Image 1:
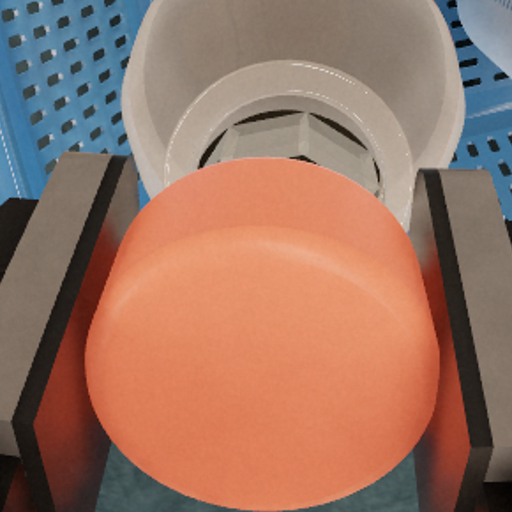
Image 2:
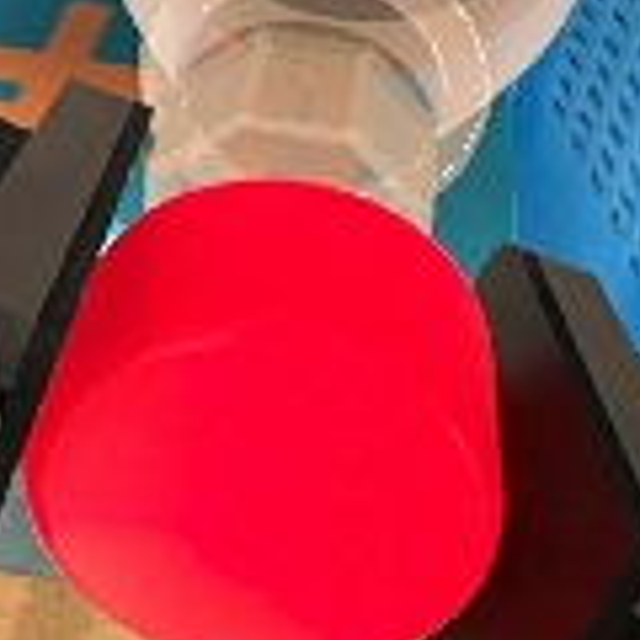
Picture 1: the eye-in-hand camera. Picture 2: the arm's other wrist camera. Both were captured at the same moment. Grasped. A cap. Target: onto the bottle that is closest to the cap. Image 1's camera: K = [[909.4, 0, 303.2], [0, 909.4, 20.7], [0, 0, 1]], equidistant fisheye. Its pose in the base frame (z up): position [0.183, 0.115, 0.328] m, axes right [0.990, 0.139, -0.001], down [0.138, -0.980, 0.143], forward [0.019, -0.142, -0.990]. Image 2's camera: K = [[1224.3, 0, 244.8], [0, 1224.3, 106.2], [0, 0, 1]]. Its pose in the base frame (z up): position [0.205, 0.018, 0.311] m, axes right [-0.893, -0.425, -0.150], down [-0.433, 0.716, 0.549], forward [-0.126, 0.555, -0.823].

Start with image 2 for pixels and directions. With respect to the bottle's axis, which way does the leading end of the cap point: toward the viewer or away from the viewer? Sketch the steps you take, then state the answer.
If it were straight, the cap would be seen about 45° from end-on
It's seen about 39° from end-on
Its back end leans 45 - 39 = 6° toward the viewer, so its leading end points away from the viewer
Answer: Away
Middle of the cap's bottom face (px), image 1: (267, 290)
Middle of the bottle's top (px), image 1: (285, 246)
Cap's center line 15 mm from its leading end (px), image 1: (261, 383)
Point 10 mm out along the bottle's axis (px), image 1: (283, 285)
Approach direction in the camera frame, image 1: [0.00, -0.14, 0.99]
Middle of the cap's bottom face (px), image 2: (281, 345)
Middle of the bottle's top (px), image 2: (281, 237)
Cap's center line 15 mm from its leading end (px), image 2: (257, 500)
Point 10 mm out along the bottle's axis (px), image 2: (264, 325)
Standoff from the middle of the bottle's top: 11.3 mm
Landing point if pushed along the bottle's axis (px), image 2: (299, 244)
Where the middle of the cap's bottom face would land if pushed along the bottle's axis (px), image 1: (271, 246)
